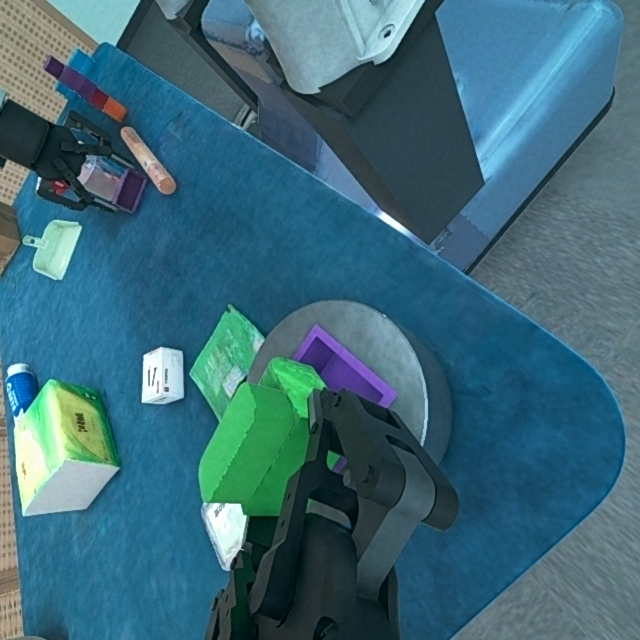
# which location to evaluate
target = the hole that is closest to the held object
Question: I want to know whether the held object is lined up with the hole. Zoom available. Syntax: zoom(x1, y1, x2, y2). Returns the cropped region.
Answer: zoom(150, 200, 500, 550)
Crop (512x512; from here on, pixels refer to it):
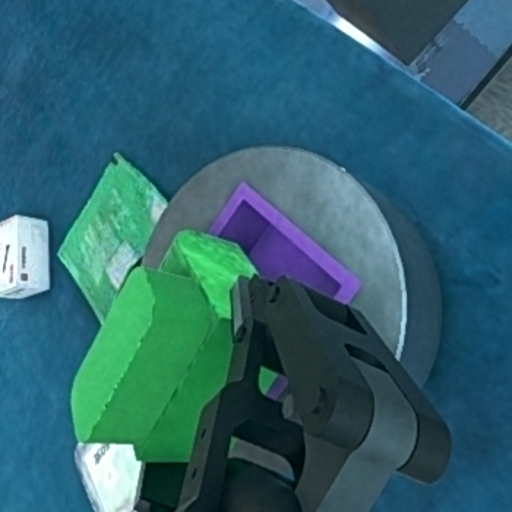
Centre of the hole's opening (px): [248, 296]
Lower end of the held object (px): [230, 343]
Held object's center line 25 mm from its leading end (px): [180, 335]
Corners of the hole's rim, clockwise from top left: [243, 198], [342, 286], [253, 406], [171, 304]
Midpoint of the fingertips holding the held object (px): [215, 365]
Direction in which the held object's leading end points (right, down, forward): [0.78, 0.31, 0.54]
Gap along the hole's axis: 16.7 mm
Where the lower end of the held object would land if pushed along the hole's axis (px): [251, 342]
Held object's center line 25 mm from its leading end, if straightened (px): [193, 345]
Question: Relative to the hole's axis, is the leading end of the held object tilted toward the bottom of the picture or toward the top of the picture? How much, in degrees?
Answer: 8 degrees down
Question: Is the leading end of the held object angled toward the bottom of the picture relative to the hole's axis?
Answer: Yes
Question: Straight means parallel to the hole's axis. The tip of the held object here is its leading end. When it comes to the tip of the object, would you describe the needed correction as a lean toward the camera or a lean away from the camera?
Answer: Away
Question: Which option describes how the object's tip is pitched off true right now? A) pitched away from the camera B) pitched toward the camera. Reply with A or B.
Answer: B
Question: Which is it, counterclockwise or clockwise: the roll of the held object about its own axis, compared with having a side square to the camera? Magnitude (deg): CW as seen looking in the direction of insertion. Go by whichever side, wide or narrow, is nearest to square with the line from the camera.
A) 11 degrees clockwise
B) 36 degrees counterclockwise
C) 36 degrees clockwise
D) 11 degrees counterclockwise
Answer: C
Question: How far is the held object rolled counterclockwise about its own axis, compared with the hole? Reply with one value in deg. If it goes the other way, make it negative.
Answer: 1
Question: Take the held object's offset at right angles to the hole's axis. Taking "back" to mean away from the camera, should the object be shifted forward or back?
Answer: back
